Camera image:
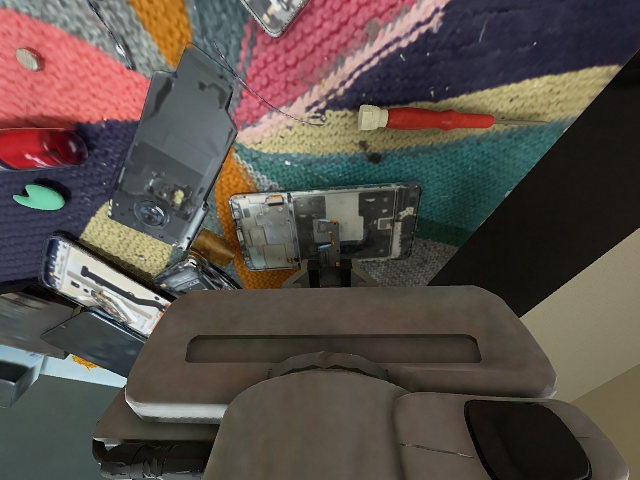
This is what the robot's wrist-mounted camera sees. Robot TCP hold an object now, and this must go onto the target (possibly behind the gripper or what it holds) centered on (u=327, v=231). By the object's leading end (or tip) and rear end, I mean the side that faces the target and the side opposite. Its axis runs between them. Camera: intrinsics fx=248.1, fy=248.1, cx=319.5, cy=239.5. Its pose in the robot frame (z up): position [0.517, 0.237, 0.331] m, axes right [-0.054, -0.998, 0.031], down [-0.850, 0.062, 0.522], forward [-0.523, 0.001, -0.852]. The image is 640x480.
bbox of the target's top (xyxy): [226, 182, 424, 271]
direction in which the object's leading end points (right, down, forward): [0.03, -0.52, 0.86]
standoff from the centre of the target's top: 18.0 mm
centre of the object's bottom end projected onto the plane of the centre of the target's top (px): (328, 243)
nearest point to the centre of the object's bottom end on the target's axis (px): (328, 242)

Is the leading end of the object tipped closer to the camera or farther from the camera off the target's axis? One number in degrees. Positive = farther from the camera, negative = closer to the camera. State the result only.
1

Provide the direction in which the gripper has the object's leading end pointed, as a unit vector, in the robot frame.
[-0.01, -0.06, -1.00]

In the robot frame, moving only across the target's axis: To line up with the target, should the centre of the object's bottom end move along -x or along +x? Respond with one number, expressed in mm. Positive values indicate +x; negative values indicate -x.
12.8

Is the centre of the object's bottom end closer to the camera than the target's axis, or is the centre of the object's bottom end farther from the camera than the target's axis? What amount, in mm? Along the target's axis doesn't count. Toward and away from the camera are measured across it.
12.8 mm farther

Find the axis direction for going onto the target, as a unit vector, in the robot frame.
[0.00, 0.00, -1.00]
